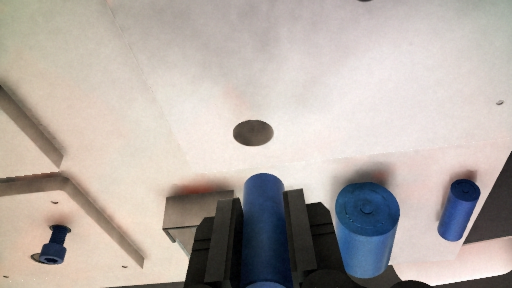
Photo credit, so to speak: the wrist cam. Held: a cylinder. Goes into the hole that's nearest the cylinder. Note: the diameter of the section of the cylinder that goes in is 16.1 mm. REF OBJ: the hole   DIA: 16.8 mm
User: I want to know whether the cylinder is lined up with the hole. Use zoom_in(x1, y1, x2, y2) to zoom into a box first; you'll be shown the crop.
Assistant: zoom_in(140, 38, 390, 288)
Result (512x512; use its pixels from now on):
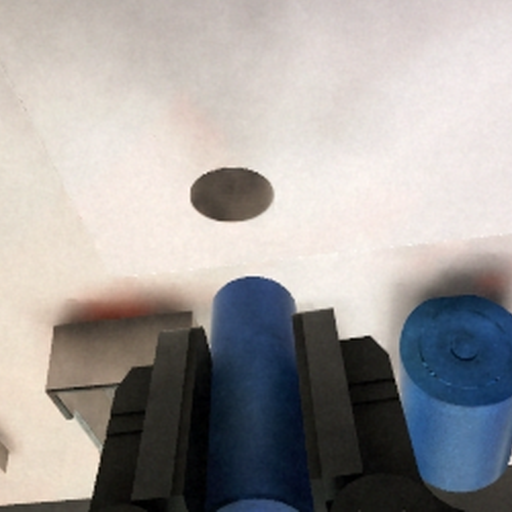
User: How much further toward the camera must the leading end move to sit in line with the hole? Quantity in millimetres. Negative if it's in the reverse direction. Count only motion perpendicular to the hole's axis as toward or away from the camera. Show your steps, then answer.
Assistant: Leading end at (254, 308), hole at (231, 196)
Gap along the axis ≈ 23.4 mm
Pushed straight in, it lands at (250, 211)
Its miss has a component of 15.6 px away from the camera
Scale that way ≈ 3.13 px/mm
Offset = 15.6 / 3.13 = 5.0 mm
Answer: 5.0
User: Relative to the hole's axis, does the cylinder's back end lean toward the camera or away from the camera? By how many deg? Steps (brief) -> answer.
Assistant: If it were straight, the cylinder would be seen about 58° from end-on
It's seen about 39° from end-on
Its back end leans 58 - 39 = 19° toward the camera, so its leading end points away from the camera
Answer: 19 degrees toward
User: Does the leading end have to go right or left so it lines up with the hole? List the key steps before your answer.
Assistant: Leading end at (254, 308), hole at (231, 196)
Gap along the axis ≈ 23.4 mm
Pushed straight in, it lands at (250, 211)
Its miss has a component of 18.3 px right
Scale that way ≈ 4.95 px/mm
Offset = 18.3 / 4.95 = 3.7 mm
Answer: left
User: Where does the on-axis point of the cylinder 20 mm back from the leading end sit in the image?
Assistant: (255, 384)
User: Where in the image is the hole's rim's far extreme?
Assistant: (232, 222)
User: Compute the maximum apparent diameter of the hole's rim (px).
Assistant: 84
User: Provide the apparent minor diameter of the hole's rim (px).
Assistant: 54
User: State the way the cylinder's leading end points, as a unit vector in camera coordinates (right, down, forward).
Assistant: [0.01, -0.54, 0.84]
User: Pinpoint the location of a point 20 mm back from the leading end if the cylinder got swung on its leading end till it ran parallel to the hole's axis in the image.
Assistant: (257, 407)
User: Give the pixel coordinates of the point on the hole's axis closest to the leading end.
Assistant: (233, 294)
